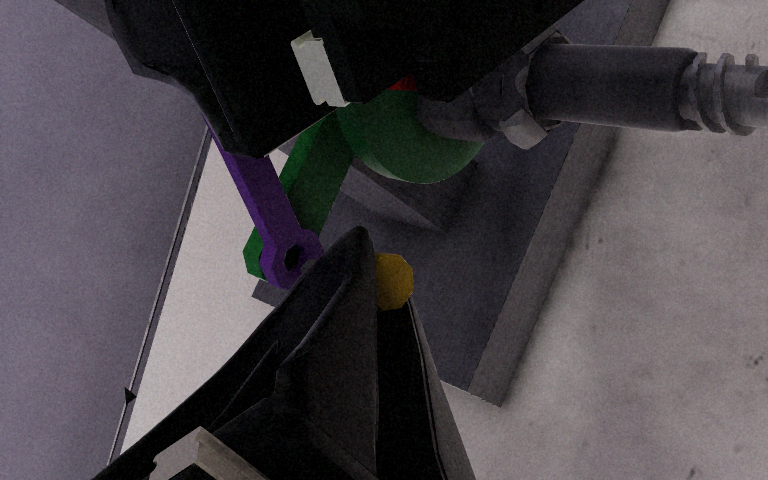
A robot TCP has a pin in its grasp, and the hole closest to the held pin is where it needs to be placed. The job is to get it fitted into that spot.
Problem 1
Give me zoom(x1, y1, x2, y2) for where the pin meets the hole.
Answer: zoom(230, 210, 330, 310)
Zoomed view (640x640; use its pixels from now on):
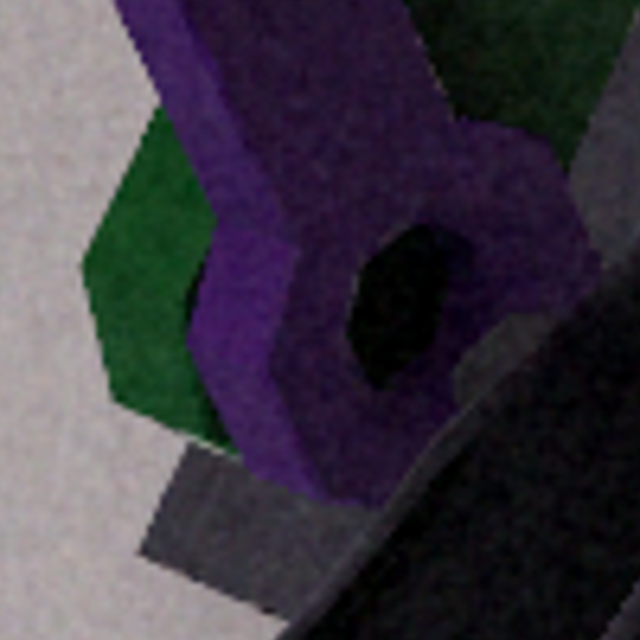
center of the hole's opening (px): (438, 318)
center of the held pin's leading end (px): (477, 380)
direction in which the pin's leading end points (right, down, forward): [-0.56, -0.04, 0.83]
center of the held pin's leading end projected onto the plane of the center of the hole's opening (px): (421, 361)
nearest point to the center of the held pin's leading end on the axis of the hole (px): (494, 337)

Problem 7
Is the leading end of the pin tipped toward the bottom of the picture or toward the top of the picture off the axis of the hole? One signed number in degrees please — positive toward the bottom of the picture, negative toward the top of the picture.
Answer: 5

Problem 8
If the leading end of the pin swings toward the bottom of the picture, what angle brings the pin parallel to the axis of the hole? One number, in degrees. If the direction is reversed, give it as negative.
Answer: -5

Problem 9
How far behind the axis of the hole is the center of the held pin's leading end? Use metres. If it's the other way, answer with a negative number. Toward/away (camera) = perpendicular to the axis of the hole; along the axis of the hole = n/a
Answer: -0.0001

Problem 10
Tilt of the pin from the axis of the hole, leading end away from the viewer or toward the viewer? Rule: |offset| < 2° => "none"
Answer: away

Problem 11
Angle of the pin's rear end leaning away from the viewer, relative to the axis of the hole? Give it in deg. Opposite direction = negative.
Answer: -13
